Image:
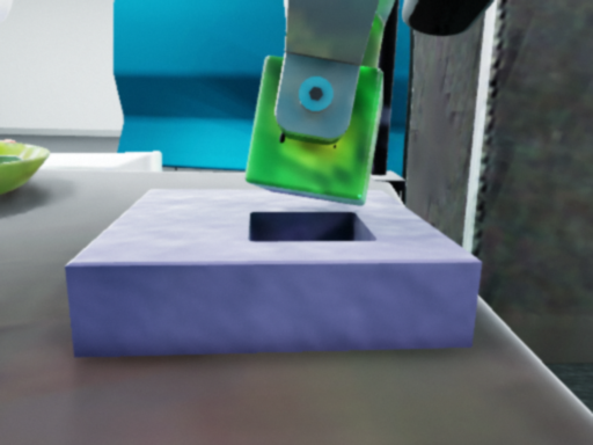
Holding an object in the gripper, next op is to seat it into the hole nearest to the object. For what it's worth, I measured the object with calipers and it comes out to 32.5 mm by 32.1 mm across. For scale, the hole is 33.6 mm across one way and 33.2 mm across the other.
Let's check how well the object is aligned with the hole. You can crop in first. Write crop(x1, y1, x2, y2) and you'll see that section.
crop(180, 90, 420, 330)
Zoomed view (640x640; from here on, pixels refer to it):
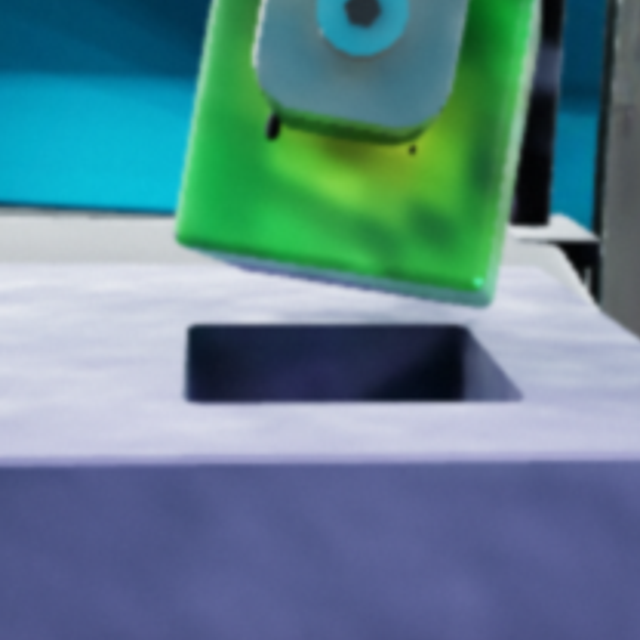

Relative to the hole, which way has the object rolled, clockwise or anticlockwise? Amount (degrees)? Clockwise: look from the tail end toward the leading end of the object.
clockwise, 16°

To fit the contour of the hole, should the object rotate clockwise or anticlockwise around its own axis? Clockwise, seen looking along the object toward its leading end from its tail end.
anticlockwise

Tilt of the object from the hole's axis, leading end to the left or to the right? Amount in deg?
left, 8°

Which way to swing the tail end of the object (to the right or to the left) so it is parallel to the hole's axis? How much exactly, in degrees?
left, 8°

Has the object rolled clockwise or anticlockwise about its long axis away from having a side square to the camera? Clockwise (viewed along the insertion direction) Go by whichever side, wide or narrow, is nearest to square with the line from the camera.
clockwise

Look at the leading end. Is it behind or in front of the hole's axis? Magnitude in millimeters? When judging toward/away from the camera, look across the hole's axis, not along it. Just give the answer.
behind, 7 mm

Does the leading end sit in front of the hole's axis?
no

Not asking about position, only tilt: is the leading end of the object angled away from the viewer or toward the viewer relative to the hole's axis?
toward

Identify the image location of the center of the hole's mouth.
(340, 359)

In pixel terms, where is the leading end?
(344, 281)

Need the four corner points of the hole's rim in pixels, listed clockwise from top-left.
(185, 324), (463, 324), (532, 402), (182, 404)

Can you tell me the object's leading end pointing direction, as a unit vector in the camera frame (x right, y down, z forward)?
[-0.17, 0.99, 0.00]

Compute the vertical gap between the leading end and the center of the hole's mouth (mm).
7 mm

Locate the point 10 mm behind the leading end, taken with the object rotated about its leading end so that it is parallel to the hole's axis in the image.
(346, 190)

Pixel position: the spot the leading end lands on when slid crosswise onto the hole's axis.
(342, 293)

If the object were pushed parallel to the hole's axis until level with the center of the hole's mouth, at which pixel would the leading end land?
(342, 344)
